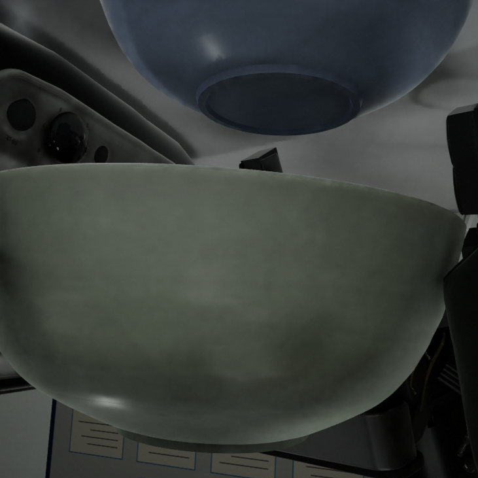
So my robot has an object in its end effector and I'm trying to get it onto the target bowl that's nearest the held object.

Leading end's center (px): (223, 221)
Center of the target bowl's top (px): (278, 108)
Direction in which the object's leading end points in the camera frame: [0.06, -0.99, 0.10]
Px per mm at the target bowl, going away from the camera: 1.2
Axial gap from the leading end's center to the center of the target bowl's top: 41.7 mm
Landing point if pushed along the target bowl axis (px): (230, 83)

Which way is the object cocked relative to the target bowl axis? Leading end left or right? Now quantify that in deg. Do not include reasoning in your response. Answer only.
1 deg right

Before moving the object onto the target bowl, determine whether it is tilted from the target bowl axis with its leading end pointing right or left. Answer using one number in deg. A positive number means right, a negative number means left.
1

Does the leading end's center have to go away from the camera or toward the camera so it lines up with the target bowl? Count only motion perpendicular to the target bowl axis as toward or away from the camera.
Away

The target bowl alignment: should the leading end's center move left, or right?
Right

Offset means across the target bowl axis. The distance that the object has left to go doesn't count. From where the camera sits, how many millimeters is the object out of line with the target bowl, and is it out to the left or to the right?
15.4 mm, to the left

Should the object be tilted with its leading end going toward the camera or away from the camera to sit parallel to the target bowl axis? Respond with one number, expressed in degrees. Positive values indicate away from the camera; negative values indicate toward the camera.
1
